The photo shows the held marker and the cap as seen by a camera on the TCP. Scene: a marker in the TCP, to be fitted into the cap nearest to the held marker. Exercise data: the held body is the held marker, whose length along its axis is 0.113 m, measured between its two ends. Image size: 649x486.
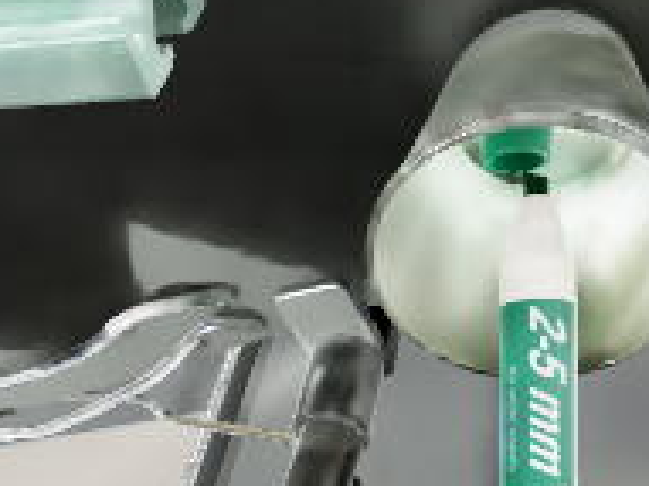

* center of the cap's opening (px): (517, 161)
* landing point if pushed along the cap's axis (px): (534, 154)
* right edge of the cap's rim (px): (544, 160)
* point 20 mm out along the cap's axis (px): (516, 248)
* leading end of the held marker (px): (533, 171)
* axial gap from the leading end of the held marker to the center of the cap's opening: 4.0 mm
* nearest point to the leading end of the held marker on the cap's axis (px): (517, 179)
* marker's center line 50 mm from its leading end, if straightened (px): (531, 393)
